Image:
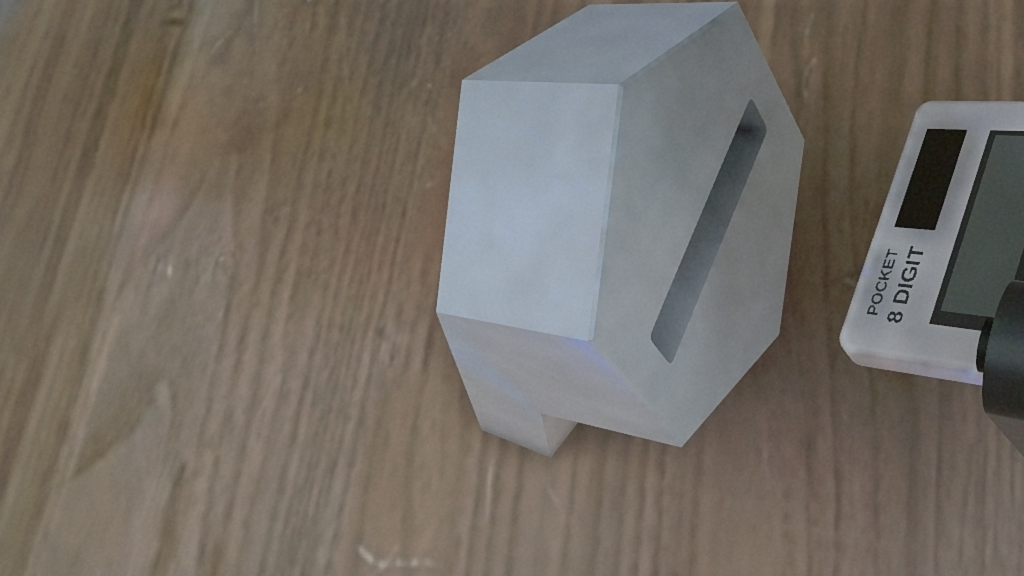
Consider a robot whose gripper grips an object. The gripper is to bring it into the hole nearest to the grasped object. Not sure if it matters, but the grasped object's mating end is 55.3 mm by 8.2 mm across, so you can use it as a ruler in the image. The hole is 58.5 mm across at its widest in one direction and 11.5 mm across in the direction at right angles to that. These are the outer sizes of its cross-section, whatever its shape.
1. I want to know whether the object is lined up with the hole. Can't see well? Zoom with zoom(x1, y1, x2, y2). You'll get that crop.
zoom(454, 0, 1024, 570)
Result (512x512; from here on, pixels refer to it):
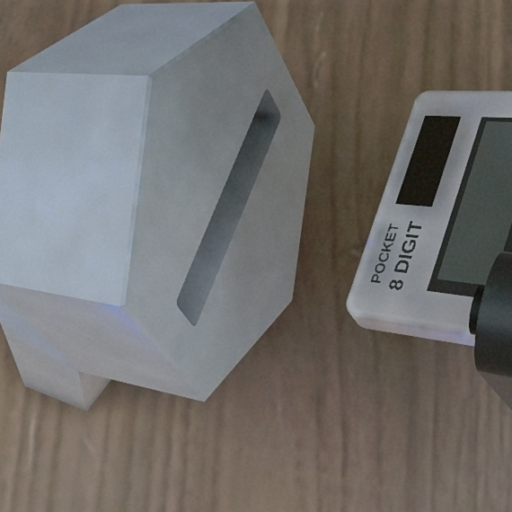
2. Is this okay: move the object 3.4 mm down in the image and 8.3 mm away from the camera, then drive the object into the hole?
No. That move goes the wrong way. Swing the object's rear end 4° away from the camera, pivoting on its leading end. Turn it 3° clockwise, as seen from its rear end. Move the object 3.4 mm down in the image and 8.3 mm toward the camera. Then guide it straight in.
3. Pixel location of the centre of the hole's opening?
(231, 204)
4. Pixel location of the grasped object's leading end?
(386, 205)
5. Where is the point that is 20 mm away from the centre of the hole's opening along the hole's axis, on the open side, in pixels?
(314, 213)
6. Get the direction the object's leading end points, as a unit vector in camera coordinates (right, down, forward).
[-0.75, -0.11, 0.66]
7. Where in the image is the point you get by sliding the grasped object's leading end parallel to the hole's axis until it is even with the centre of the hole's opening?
(250, 191)
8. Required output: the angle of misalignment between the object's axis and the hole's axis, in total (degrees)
4
